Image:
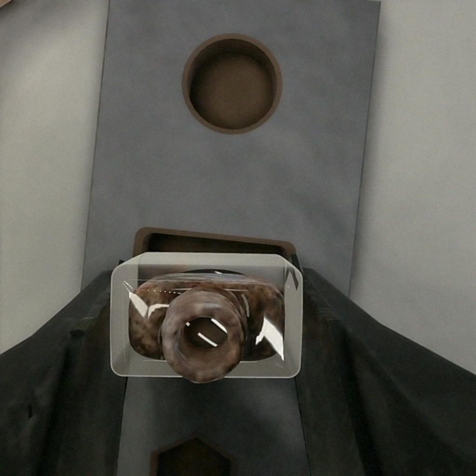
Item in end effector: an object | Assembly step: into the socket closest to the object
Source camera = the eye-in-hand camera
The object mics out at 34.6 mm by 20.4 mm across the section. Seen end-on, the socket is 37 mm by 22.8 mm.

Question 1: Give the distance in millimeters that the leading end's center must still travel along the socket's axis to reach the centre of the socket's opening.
Unclear when looking along the axis: roughly 0 to 11 mm. A side view would help.
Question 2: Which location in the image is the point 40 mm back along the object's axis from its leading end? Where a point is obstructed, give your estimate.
[204, 335]
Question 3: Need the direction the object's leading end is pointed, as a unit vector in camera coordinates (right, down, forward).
[-0.02, -0.05, 1.00]
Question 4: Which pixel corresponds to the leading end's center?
[211, 294]
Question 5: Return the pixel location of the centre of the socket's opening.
[211, 283]
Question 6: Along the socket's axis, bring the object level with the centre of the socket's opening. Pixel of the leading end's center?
[212, 290]
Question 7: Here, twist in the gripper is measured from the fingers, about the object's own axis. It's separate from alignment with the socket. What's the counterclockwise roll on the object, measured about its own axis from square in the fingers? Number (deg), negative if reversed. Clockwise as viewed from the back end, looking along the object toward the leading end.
-2
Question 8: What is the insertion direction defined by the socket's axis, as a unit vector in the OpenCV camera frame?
[-0.02, -0.02, 1.00]
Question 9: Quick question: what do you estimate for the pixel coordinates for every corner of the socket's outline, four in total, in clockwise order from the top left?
[143, 231], [289, 246], [279, 335], [134, 321]
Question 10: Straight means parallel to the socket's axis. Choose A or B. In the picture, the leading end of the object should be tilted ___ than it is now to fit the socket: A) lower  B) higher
A
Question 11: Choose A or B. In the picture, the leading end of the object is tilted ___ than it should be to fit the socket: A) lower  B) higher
B
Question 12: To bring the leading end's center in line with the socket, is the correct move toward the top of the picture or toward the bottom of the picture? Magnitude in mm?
Up, 1.8 mm
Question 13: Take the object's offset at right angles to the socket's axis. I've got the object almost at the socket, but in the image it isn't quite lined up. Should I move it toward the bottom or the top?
top
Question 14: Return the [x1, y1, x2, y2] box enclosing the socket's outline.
[134, 231, 289, 335]
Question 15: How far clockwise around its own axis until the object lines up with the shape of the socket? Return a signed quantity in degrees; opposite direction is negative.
+5
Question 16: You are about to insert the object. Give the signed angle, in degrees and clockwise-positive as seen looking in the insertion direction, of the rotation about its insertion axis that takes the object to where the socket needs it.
+5°
